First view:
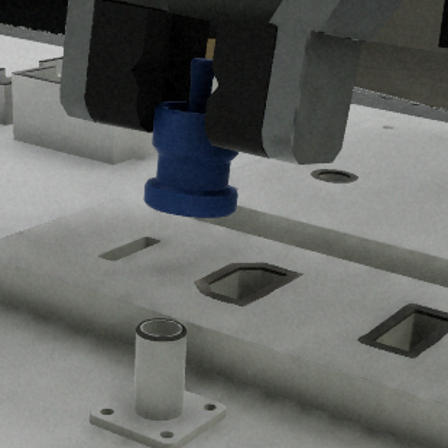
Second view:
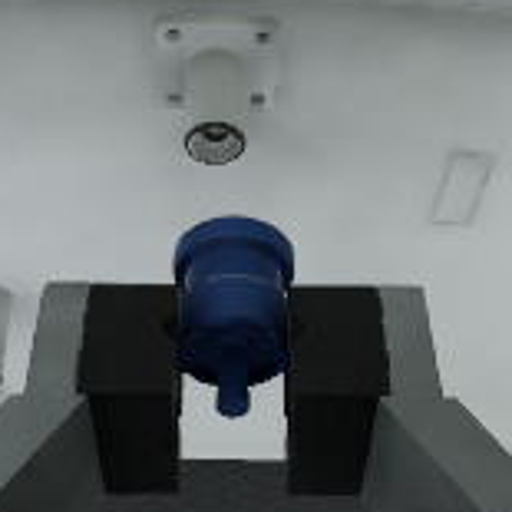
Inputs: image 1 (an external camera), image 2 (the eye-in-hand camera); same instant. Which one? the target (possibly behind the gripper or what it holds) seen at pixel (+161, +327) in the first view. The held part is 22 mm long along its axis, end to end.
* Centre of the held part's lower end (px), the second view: (233, 254)
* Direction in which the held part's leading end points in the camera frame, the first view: [-0.11, 0.92, 0.37]
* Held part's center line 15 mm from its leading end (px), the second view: (233, 356)
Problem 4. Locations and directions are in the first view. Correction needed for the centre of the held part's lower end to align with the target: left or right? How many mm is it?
3.8 mm left
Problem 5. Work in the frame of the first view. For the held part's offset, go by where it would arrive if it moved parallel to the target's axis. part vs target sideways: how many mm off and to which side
3.8 mm, right
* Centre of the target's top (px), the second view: (214, 146)
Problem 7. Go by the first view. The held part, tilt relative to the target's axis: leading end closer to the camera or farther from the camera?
Closer
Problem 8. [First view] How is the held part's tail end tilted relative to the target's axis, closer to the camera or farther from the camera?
Farther
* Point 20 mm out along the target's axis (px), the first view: (165, 209)
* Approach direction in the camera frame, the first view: [-0.06, 0.88, 0.46]
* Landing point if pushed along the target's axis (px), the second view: (234, 130)
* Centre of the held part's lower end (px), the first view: (189, 207)
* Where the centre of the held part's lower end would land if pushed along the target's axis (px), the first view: (184, 325)
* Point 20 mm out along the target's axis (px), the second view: (212, 267)
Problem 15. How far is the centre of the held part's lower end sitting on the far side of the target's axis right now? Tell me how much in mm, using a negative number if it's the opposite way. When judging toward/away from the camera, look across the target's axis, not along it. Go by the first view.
1.2
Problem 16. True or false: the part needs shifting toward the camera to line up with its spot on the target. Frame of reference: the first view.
True
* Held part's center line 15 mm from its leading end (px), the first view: (199, 109)
